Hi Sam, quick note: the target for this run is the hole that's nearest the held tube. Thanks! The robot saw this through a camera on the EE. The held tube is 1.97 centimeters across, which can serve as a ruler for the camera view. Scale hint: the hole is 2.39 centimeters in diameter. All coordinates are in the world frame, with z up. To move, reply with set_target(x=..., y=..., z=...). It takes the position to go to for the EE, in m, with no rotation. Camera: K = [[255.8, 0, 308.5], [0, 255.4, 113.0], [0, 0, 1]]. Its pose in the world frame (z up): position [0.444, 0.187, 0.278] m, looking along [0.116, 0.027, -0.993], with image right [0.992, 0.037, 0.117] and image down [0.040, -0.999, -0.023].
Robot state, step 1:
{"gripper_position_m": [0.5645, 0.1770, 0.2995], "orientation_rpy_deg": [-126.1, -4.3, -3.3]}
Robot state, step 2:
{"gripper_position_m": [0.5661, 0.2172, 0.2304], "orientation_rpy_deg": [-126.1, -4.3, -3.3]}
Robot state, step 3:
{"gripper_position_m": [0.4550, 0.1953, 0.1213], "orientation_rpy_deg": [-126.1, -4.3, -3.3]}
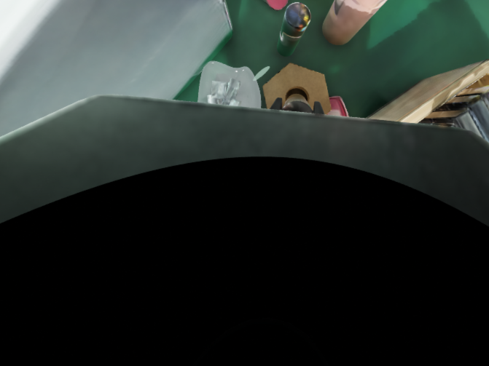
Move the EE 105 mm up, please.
set_target(x=0.4550, y=0.1953, z=0.2263)

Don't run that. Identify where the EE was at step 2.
[0.5661, 0.2172, 0.2304]

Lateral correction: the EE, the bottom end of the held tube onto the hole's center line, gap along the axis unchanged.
set_target(x=0.4568, y=0.2022, z=0.1213)
